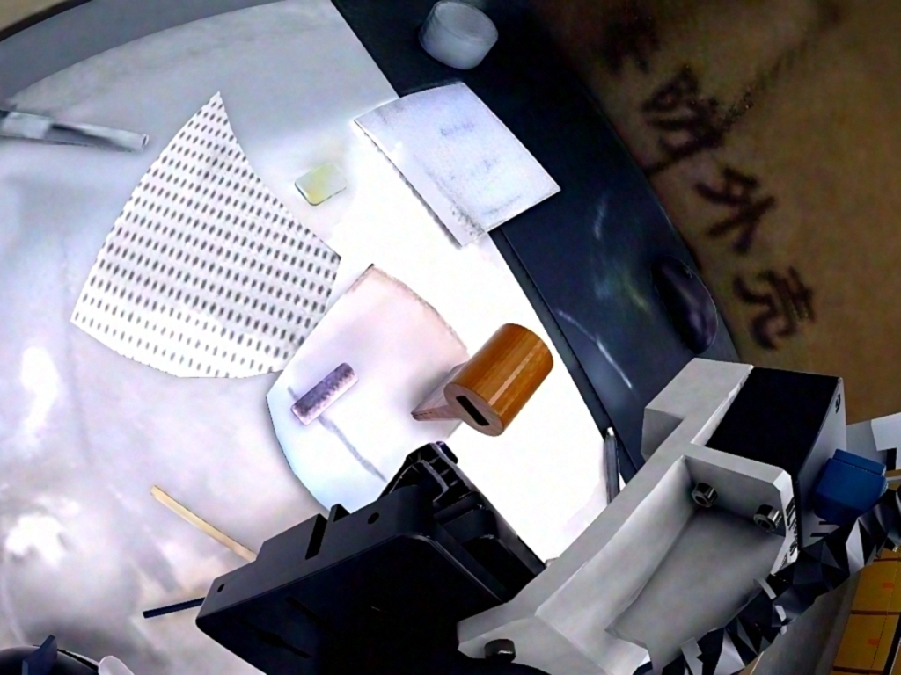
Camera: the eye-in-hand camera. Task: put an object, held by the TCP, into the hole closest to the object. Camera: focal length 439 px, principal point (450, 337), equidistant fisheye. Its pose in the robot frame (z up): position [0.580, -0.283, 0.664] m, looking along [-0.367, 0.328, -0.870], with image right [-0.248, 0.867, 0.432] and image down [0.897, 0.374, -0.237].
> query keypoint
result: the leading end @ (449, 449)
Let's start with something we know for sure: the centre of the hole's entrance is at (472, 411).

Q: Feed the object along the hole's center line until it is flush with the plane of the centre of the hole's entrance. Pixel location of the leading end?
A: (476, 418)

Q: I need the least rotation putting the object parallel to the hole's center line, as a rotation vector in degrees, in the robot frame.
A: [0, 0, 0]

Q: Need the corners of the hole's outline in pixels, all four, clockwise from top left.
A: (454, 396), (464, 395), (490, 425), (479, 426)

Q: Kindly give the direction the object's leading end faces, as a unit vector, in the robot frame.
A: [-0.89, 0.46, 0.01]

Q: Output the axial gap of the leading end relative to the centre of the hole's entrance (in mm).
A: 18.7 mm

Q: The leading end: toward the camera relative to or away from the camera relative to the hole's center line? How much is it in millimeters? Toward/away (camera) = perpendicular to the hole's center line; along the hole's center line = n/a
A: away, 2.8 mm

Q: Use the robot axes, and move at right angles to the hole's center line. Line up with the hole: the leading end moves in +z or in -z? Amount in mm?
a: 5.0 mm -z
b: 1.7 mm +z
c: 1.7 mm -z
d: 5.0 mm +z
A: b

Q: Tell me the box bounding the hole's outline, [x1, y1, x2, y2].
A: [454, 395, 490, 426]

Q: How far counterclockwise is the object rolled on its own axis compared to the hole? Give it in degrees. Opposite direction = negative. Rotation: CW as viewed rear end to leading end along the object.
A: -8.3

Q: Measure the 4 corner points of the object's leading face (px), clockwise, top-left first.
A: (438, 438), (443, 439), (460, 460), (455, 459)

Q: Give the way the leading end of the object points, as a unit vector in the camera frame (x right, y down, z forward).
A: [0.62, -0.62, 0.47]

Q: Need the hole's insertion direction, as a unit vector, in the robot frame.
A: [-0.89, 0.46, 0.00]

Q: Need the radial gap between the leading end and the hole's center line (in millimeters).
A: 4.3 mm
